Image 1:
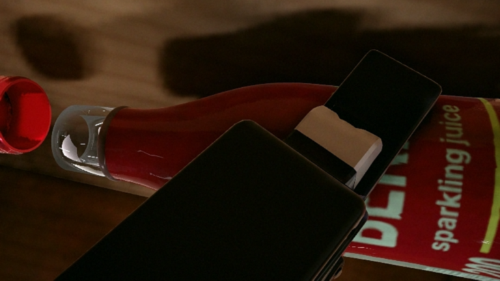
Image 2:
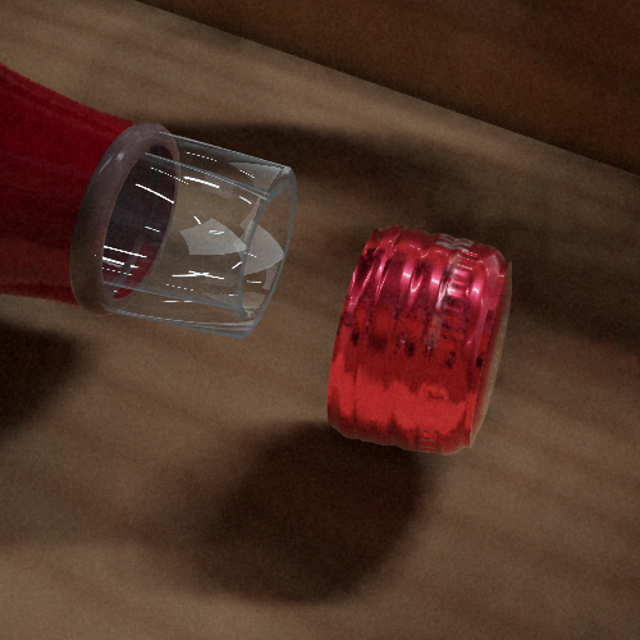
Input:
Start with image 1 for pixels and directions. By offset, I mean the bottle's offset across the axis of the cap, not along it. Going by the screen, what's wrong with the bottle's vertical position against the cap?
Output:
It's low

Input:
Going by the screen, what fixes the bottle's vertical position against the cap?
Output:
Bring it higher

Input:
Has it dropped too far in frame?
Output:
Yes

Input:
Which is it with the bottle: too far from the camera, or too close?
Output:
Too far from the camera, 6.3 mm.

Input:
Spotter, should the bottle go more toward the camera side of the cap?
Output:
Yes

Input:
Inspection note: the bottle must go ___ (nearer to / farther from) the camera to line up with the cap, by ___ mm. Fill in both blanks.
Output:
Nearer to, 6.3 mm

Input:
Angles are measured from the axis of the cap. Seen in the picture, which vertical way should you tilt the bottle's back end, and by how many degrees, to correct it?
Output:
Up, 2.4°

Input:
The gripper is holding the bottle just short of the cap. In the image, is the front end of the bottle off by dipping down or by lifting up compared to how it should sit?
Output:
up
